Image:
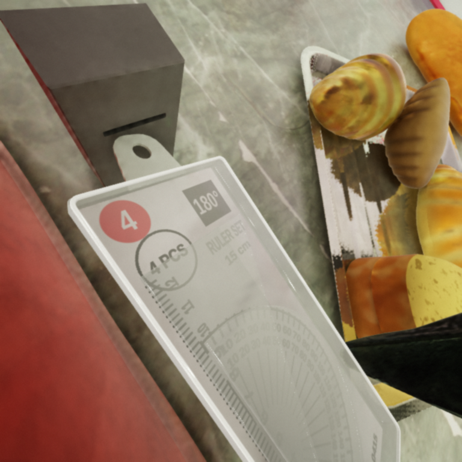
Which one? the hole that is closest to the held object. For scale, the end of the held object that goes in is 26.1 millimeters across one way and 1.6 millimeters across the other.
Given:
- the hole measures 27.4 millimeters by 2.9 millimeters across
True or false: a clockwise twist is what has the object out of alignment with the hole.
True

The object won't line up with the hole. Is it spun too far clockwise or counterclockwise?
It's spun 18° too far clockwise.

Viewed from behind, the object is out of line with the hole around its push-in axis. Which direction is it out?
Clockwise

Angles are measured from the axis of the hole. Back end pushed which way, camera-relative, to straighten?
Toward the camera.

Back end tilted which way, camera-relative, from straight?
Away from the camera.

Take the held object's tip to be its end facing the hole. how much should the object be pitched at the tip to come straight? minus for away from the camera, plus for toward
-2°

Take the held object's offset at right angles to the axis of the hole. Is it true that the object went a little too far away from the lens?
No

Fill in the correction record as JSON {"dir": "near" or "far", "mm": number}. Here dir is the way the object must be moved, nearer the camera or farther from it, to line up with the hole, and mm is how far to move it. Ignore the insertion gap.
{"dir": "far", "mm": 0.9}

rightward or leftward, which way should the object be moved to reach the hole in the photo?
rightward

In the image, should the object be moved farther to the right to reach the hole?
Yes
